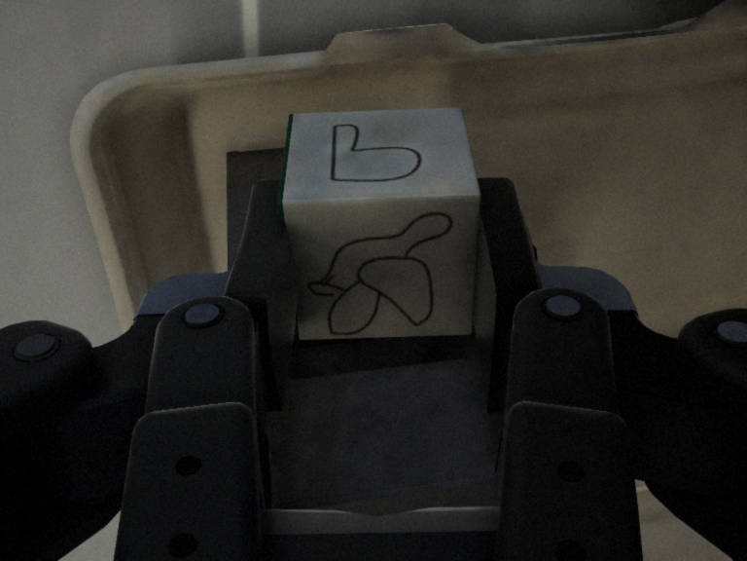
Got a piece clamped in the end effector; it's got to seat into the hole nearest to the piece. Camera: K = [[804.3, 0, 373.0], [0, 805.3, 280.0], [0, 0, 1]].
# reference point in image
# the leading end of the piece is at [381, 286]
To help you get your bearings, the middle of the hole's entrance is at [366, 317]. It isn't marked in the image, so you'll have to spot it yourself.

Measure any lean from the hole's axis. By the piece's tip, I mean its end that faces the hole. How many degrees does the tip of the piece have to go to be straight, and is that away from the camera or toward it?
4°, toward the camera

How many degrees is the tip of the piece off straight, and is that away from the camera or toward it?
4°, away from the camera

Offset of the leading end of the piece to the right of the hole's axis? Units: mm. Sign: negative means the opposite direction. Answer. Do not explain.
3.0

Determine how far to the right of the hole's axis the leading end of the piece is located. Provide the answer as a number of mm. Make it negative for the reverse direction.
3.0

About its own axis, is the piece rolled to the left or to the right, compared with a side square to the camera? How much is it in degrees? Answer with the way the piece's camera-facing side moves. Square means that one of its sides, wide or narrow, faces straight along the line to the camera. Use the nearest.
1° left

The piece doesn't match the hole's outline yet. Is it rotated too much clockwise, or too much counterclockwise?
It's rotated too much clockwise.

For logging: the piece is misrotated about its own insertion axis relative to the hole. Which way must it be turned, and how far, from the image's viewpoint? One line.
counterclockwise 9 degrees

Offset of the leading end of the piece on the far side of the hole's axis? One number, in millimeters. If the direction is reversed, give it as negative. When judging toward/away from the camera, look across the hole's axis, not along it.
1.6

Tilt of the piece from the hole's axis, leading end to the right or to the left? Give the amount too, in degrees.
1° right

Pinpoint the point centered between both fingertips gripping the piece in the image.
[383, 223]

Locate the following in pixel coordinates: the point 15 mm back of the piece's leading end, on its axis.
[378, 221]

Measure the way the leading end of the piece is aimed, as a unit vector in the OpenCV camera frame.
[0.04, 0.77, 0.63]

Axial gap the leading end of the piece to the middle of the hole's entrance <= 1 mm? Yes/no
no

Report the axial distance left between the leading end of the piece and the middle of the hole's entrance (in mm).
6.2

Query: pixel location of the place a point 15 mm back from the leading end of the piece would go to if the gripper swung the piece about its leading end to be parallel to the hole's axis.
[379, 218]

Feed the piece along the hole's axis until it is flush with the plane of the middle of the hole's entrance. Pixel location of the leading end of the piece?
[382, 312]
